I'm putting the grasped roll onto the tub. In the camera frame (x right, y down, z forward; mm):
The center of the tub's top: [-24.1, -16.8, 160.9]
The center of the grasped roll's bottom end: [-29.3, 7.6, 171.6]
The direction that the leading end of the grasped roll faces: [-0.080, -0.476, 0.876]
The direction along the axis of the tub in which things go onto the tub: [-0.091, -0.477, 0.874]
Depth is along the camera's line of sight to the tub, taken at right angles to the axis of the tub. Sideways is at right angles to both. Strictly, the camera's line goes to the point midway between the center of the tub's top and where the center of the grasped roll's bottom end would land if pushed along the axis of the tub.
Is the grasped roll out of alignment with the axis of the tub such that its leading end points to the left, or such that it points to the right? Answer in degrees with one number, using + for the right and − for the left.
1

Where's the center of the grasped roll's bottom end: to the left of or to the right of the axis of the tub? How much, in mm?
Left, 0.8 mm

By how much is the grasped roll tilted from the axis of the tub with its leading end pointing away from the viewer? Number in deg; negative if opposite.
0

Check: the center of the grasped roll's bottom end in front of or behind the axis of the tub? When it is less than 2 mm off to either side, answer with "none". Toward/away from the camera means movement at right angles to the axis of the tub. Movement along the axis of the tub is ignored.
Behind
